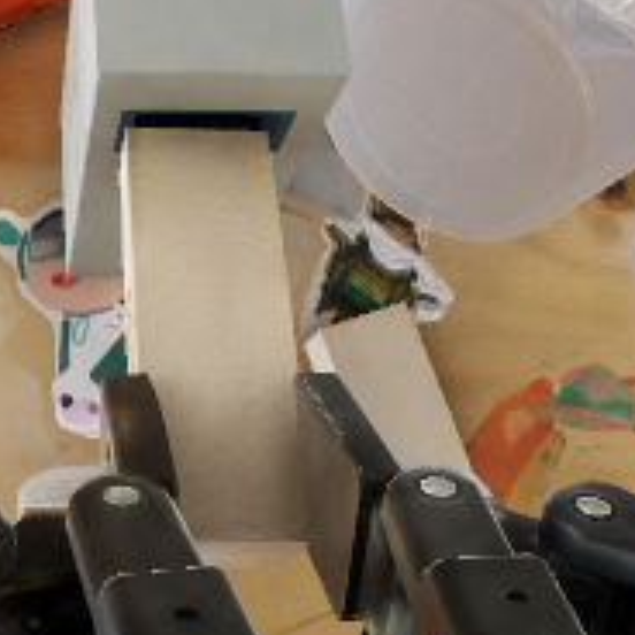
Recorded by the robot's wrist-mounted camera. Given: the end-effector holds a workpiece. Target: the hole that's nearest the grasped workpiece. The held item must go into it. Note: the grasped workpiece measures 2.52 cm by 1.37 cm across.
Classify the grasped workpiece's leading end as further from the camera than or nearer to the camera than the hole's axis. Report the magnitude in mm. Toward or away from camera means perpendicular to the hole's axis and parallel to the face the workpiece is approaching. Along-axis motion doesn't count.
0 mm

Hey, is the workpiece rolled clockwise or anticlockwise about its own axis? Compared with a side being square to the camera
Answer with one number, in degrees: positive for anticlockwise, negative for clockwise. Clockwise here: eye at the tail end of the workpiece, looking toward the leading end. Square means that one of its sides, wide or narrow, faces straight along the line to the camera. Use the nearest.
-10

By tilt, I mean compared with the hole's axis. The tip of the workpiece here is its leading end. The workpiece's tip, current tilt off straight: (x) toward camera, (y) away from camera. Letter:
y

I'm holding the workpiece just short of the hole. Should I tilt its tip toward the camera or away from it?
Toward the camera.
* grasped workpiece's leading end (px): (192, 151)
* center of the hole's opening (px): (203, 132)
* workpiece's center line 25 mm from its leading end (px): (202, 270)
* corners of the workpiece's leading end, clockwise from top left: (125, 125), (268, 129), (254, 175), (119, 172)
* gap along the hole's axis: 4 mm
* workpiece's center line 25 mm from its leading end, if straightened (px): (202, 284)
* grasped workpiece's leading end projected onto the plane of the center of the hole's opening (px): (190, 133)
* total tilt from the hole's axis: 13 degrees
